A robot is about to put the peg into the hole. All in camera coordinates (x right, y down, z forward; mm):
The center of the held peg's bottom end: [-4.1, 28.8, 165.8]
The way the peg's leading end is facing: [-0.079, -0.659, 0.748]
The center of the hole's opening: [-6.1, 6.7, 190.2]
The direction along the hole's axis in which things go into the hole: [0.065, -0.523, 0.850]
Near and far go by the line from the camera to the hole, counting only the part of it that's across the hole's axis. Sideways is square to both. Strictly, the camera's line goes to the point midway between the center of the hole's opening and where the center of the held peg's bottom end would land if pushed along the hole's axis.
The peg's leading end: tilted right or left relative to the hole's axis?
left
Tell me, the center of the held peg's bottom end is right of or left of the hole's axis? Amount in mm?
4.8 mm right
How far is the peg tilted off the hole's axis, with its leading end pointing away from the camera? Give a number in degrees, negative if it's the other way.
-8.7
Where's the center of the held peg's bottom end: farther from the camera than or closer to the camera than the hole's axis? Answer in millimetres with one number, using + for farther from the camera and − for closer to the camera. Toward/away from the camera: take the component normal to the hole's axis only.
5.5
